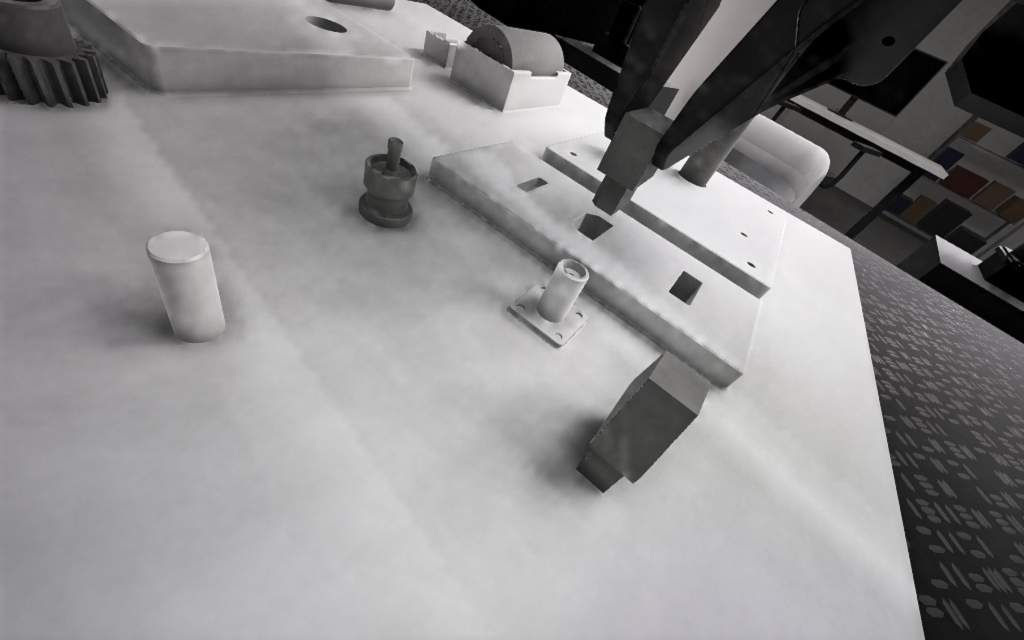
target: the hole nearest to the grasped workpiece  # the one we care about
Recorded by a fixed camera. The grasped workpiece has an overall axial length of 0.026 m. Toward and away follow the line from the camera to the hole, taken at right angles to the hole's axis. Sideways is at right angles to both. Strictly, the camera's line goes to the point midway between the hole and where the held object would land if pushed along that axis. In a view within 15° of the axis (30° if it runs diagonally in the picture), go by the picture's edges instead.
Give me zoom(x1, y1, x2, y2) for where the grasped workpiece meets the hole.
zoom(510, 90, 720, 300)
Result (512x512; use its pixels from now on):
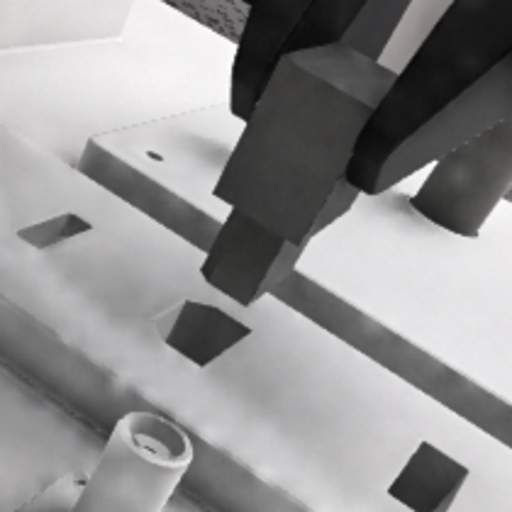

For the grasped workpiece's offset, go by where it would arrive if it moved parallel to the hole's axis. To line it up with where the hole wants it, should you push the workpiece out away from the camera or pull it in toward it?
Push out

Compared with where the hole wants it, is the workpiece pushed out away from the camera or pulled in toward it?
Pulled in

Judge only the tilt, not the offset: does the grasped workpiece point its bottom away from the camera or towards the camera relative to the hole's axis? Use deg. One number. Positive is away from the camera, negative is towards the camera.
1

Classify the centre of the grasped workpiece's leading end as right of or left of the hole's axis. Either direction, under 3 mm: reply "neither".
neither
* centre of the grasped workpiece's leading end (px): (243, 274)
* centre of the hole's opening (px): (199, 328)
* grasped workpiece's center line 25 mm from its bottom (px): (350, 84)
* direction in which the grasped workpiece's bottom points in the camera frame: [-0.32, 0.67, 0.67]
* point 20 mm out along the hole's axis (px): (271, 199)
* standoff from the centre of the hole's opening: 11.6 mm
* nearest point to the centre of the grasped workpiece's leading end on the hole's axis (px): (239, 256)
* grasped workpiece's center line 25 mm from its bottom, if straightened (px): (350, 83)
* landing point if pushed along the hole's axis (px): (202, 347)
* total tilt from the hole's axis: 1°
